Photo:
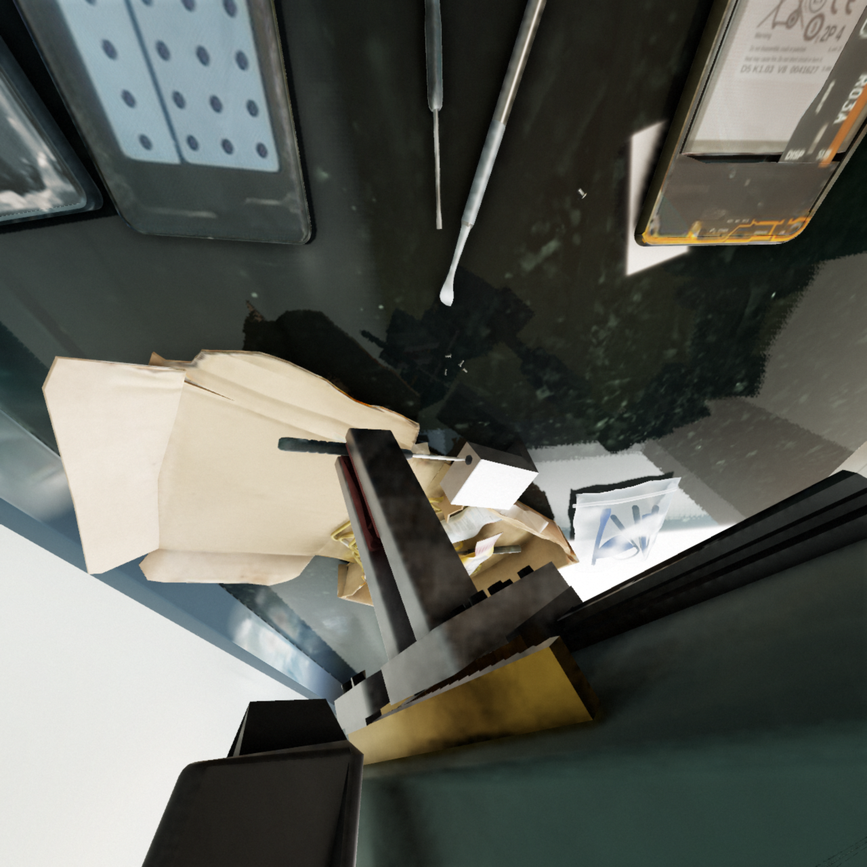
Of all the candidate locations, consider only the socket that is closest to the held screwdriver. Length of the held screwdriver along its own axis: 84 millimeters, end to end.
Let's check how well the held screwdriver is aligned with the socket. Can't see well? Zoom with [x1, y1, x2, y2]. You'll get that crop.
[410, 400, 510, 500]
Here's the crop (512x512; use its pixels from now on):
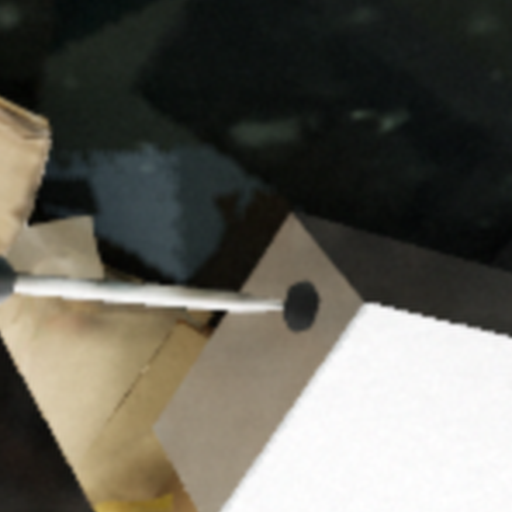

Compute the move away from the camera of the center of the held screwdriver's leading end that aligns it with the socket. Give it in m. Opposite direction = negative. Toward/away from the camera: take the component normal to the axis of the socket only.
0.000

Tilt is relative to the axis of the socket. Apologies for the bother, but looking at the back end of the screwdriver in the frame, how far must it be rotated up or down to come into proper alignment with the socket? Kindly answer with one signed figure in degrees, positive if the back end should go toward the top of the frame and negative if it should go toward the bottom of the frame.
+6°

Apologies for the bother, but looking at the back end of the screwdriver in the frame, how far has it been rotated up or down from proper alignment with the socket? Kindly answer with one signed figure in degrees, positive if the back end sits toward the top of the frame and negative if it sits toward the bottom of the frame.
-6°
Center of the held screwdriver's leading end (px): (280, 305)
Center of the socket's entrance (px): (300, 306)
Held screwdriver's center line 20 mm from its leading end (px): (118, 291)
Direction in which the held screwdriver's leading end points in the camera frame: [0.82, 0.12, 0.56]
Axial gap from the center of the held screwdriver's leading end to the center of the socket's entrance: 0.003 m
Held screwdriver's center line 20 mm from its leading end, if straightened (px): (122, 269)
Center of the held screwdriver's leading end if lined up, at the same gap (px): (278, 301)
